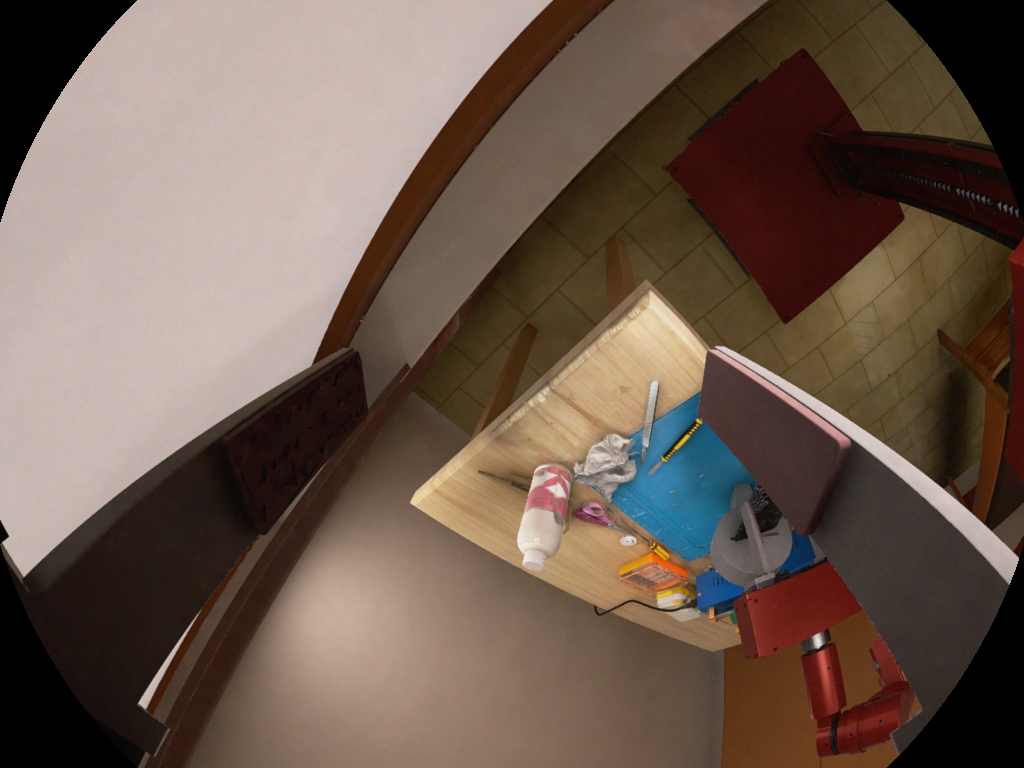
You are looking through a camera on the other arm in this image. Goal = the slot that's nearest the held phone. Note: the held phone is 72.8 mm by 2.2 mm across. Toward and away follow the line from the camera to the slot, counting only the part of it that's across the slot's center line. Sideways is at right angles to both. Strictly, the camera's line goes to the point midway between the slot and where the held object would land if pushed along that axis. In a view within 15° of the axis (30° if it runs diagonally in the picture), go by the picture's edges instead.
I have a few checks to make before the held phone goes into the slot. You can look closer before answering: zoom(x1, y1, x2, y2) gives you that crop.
zoom(700, 470, 800, 570)
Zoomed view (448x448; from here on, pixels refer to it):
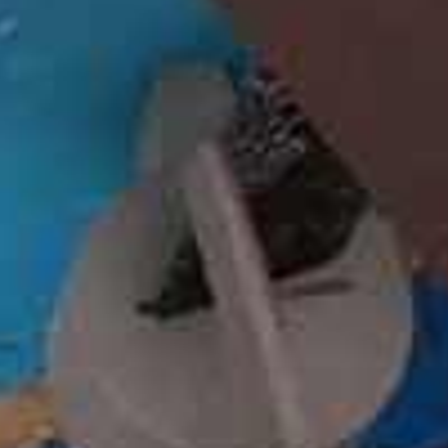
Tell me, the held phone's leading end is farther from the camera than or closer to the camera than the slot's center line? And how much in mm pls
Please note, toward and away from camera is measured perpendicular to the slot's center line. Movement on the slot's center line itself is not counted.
farther, 1.5 mm
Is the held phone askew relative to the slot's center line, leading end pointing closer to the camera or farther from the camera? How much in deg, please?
farther, 0.8°
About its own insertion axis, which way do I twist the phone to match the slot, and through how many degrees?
Clockwise, through 12.8 degrees.
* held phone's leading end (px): [245, 290]
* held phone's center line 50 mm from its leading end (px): [289, 198]
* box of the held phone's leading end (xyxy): [155, 258, 331, 322]
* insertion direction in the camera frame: [0.20, 0.83, 0.52]
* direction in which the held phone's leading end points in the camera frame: [0.21, 0.82, 0.54]
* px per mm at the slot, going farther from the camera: 2.6
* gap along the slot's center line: 1.1 mm
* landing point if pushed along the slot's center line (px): [244, 292]
